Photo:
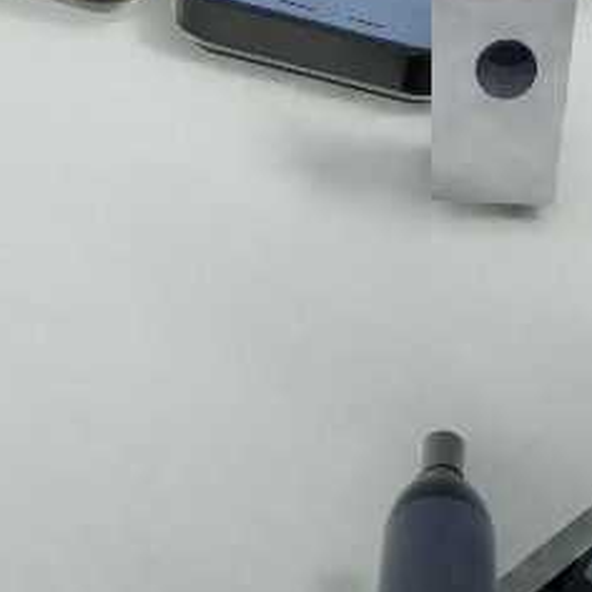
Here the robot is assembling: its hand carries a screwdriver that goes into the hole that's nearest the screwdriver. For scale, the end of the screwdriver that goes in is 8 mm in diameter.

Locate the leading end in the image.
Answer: (443, 448)
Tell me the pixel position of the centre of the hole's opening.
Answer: (506, 70)
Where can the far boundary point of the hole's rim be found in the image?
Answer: (502, 99)
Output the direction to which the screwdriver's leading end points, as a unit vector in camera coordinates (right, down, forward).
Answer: [0.07, -0.60, 0.80]
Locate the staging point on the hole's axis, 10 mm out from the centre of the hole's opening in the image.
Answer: (504, 94)
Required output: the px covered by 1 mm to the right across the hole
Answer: 4.6
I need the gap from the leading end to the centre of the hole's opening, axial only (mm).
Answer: 105.7 mm
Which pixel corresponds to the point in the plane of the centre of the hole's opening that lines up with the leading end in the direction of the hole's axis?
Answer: (482, 101)
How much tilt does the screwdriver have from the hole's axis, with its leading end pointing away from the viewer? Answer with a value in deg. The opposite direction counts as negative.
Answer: +14.6
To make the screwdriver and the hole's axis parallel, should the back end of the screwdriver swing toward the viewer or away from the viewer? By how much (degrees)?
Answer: away, 14.6°
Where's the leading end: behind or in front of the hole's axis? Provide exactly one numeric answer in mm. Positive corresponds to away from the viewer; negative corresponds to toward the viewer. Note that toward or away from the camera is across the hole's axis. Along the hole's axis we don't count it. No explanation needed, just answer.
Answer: +7.7
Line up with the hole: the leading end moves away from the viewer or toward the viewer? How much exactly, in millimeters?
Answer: toward, 7.7 mm
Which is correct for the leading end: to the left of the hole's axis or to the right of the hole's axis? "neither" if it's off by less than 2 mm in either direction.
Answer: left
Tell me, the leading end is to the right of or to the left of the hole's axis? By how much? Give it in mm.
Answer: left, 4.6 mm
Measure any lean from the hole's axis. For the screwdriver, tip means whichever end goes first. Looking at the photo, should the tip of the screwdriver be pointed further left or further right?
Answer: It should be pointed further right.
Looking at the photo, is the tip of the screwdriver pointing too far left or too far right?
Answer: It's pointing too far left.
